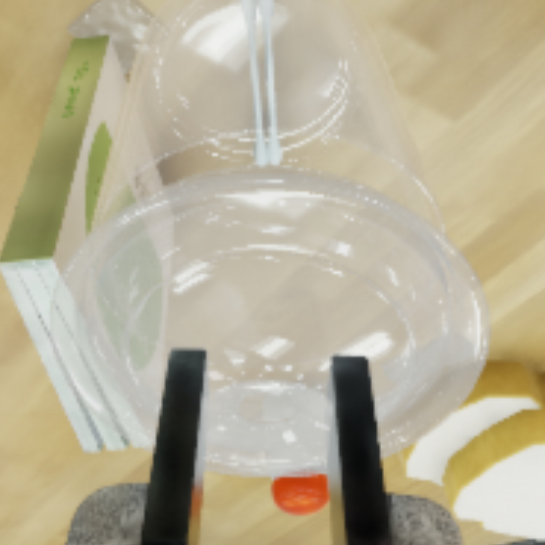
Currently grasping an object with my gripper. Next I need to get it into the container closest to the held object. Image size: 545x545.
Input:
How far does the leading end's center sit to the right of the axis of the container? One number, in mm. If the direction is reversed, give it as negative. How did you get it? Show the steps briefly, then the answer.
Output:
Leading end at (269, 311), container at (269, 267)
Gap along the axis ≈ 17.0 mm
Pushed straight in, it lands at (266, 254)
Its miss has a component of 1.9 px left
Scale that way ≈ 4.02 px/mm
Offset = 1.9 / 4.02 = 0.5 mm
Answer: -0.5
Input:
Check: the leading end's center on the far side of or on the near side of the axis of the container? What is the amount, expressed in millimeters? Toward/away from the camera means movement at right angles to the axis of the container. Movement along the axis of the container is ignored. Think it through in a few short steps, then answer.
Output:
Leading end at (269, 311), container at (269, 267)
Gap along the axis ≈ 17.0 mm
Pushed straight in, it lands at (266, 254)
Its miss has a component of 12.9 px to the near side
Scale that way ≈ 2.68 px/mm
Offset = 12.9 / 2.68 = 4.8 mm
Answer: Near side, 4.8 mm
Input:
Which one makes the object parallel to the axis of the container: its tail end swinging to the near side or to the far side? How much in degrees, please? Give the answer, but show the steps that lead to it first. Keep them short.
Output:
If it were straight, the object would be seen about 53° from end-on
It's seen about 47° from end-on
Its tail end leans 53 - 47 = 6° to the near side, so its leading end points to the far side
Answer: Far side, 6°
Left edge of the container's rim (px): (95, 277)
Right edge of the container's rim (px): (441, 257)
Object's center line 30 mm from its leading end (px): (266, 430)
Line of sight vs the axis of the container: 50°
